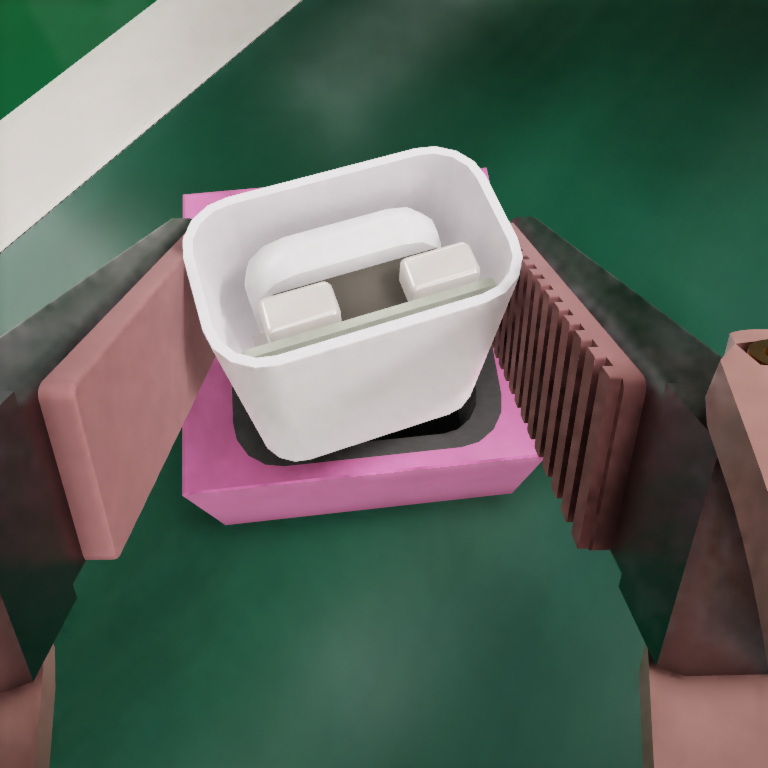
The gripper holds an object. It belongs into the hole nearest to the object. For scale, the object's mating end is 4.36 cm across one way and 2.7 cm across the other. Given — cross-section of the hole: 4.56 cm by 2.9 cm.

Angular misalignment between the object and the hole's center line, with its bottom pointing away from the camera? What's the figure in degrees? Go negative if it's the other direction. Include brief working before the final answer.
Bottom at [359, 380]
30 mm back along its center line: [355, 305]
If it were straight, that would be at [352, 310]
The difference has a component of 4.8 px away from the camera
At about 5.65 px/mm, that's 4.8 / 5.65 = 0.8 mm
Its tail end leans asin(0.8 / 30) = 2° that way, so its bottom points towards the camera
So: -2
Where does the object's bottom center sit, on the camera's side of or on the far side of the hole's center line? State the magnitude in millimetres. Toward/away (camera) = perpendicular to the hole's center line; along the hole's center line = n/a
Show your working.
Bottom at [359, 380], hole at [364, 375]
Gap along the axis ≈ 5.8 mm
Pushed straight in, it lands at [360, 390]
Its miss has a component of 15.0 px towards the camera
Scale that way ≈ 4.43 px/mm
Offset = 15.0 / 4.43 = 3.4 mm
So: camera's side, 3.4 mm
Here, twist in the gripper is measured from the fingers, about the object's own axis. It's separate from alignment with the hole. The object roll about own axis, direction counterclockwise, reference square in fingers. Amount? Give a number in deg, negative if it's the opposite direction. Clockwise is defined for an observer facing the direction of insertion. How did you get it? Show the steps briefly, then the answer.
Across its bottom, its midline runs from [255, 412] to [457, 349]
Square in the fingers, that would run from [252, 381] to [464, 379]
So it's rolled about 18° counterclockwise
So: 18
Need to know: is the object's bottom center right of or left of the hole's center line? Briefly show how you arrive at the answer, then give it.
Bottom at [359, 380], hole at [364, 375]
Gap along the axis ≈ 5.8 mm
Pushed straight in, it lands at [360, 390]
Its miss has a component of 5.8 px left
Scale that way ≈ 4.76 px/mm
Offset = 5.8 / 4.76 = 1.2 mm
So: left
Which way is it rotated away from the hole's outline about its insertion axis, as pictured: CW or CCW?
CCW
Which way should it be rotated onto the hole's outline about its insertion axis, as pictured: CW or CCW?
CW
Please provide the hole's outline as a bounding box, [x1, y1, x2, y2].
[256, 308, 476, 448]
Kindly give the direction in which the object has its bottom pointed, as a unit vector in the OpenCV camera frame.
[-0.02, 0.39, 0.92]
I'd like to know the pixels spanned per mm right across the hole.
4.7
